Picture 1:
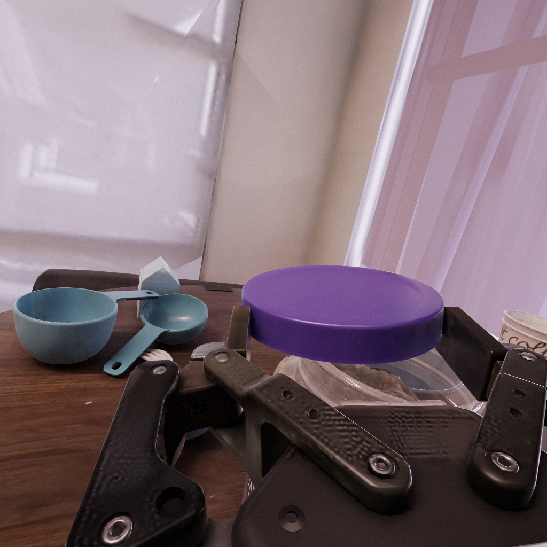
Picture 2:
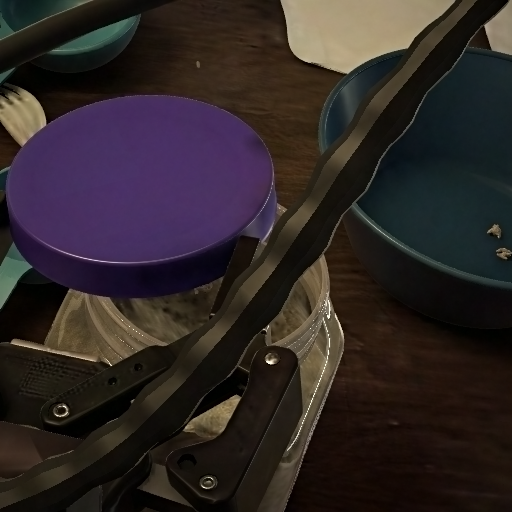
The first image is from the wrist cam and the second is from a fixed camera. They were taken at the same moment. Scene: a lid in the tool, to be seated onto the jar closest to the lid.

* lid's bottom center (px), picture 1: (337, 315)
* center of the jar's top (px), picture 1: (391, 352)
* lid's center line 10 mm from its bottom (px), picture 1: (338, 296)
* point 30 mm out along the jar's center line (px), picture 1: (410, 295)
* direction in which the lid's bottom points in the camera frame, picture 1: [-0.01, 0.97, 0.26]
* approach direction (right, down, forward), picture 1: [-0.21, 0.94, 0.26]
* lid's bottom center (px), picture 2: (143, 205)
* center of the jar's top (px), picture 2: (211, 263)
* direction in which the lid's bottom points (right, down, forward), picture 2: [0.03, 0.74, 0.68]
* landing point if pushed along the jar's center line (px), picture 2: (139, 227)
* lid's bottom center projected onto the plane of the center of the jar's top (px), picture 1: (331, 336)

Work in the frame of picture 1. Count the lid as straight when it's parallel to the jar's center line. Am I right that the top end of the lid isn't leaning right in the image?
Yes
